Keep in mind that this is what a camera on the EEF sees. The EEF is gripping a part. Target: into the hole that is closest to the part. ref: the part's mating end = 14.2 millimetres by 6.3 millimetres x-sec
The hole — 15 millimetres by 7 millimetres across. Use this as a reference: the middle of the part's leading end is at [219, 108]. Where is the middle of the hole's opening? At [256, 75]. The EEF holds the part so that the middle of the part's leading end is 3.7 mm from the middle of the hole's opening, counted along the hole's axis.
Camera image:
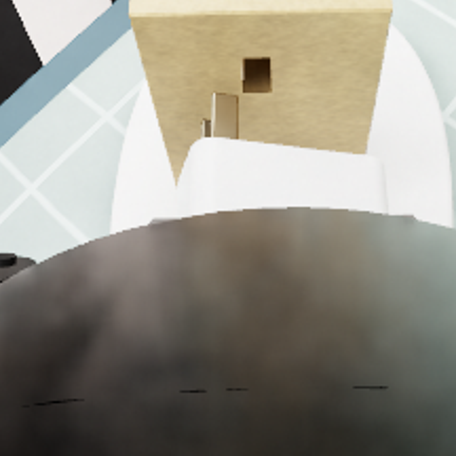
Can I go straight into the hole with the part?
No. Turn the part 16° anticlockwise, as seen from its back end. Move the part 8.7 mm to the right and 8.9 mm nearer to the camera. Then push it straight in.
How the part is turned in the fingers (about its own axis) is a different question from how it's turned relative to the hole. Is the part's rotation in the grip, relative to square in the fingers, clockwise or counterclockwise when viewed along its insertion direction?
Clockwise
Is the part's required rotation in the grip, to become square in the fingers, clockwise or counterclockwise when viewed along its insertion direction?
Counterclockwise
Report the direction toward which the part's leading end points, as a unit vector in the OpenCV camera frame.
[-0.02, -0.83, 0.55]
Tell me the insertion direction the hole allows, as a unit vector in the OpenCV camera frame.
[-0.02, -0.84, 0.54]
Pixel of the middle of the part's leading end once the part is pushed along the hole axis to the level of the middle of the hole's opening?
[220, 95]
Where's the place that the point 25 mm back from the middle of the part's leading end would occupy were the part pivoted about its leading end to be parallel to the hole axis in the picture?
[217, 202]
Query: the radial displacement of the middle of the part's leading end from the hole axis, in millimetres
12.4 mm
